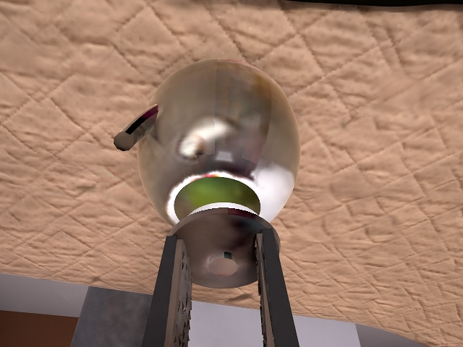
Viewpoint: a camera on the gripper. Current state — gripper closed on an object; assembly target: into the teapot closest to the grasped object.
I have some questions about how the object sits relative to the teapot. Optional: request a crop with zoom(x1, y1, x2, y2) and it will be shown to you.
zoom(130, 80, 330, 280)
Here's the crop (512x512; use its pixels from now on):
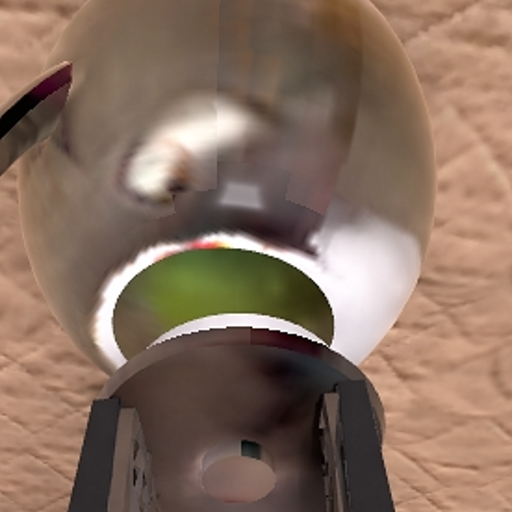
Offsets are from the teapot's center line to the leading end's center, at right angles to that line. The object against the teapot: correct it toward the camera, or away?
away
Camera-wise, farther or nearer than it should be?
Nearer
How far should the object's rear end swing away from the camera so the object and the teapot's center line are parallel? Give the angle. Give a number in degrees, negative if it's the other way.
4
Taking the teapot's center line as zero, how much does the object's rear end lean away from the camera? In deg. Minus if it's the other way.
-4
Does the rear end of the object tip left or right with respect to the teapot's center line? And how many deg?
1° right
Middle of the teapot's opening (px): (223, 329)
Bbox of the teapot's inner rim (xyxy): [111, 246, 335, 400]
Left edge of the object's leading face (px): (129, 392)
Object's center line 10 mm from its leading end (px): (238, 441)
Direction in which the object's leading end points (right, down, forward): [-0.02, -0.61, 0.79]
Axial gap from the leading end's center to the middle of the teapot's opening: 17.4 mm
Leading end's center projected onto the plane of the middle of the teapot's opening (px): (239, 316)
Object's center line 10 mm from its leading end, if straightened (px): (237, 444)
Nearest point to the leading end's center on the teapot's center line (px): (220, 406)
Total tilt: 4°
